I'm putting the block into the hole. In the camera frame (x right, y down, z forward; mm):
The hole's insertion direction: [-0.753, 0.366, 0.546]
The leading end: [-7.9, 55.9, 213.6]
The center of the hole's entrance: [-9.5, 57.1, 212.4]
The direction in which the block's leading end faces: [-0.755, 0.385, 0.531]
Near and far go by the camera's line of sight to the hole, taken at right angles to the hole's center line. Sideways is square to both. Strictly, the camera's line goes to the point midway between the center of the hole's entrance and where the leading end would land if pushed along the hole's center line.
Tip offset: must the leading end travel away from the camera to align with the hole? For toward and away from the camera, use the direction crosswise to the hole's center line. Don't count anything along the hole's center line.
No
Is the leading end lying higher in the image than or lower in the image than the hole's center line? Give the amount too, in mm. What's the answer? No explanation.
1 mm higher
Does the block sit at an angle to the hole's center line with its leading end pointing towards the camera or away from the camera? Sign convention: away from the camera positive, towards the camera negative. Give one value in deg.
-0.7
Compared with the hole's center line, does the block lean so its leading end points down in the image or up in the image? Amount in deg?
1.2 degrees down
